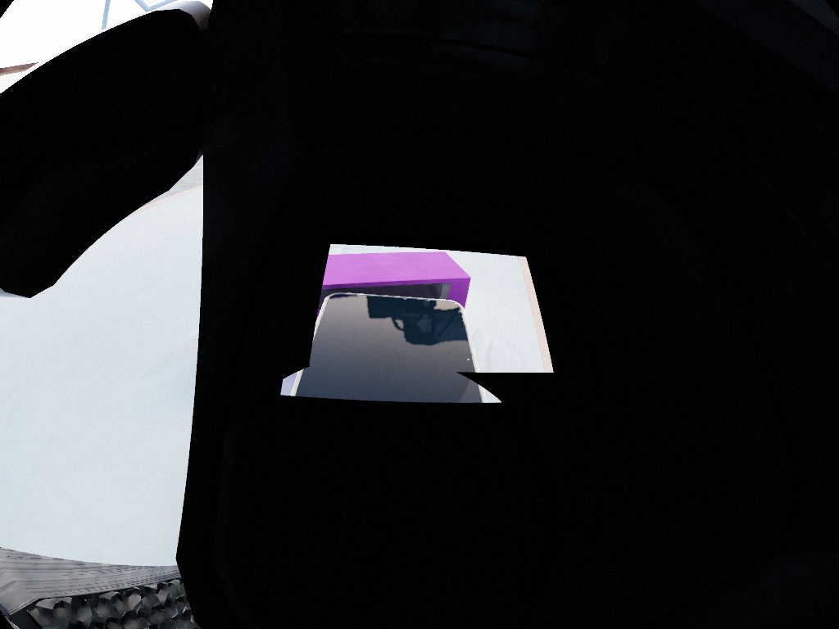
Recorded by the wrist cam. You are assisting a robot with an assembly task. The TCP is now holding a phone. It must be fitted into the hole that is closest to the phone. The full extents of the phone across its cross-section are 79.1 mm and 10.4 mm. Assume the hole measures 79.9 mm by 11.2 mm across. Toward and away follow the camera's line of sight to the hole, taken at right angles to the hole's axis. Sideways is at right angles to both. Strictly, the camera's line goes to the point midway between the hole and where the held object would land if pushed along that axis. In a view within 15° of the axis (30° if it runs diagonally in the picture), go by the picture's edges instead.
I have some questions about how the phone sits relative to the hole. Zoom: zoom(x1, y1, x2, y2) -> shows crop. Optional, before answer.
zoom(260, 160, 510, 410)
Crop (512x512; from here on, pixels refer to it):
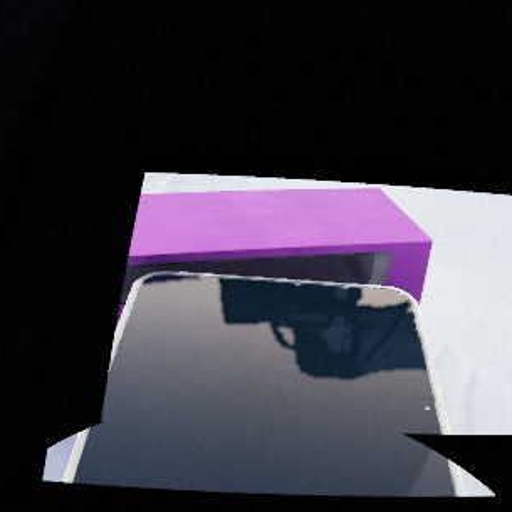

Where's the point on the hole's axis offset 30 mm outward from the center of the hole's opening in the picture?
x=274, y=332

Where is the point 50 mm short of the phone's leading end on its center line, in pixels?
x=269, y=404

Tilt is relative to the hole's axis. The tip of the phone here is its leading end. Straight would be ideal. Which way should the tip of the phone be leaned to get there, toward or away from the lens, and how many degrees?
Toward the lens, 7°

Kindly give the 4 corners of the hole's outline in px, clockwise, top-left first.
x=110, y=268, x=375, y=254, x=370, y=285, x=111, y=303

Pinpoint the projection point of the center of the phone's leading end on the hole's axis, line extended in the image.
x=255, y=294

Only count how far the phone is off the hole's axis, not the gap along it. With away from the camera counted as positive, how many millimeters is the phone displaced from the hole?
2.4 mm

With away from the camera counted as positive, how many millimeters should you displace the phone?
-2.4 mm

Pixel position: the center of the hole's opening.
x=247, y=277

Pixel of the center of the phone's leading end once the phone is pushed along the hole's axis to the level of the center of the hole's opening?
x=266, y=275

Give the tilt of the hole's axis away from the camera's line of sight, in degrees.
32°

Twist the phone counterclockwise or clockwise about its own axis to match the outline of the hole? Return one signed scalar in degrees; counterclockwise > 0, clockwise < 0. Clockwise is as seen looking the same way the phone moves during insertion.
-1

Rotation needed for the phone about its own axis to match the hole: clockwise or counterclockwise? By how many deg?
clockwise, 1°

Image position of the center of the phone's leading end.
x=275, y=291

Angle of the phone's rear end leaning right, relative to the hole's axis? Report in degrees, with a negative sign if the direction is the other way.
-16

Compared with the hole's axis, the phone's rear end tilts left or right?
left

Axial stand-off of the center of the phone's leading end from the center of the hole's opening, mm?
9.9 mm
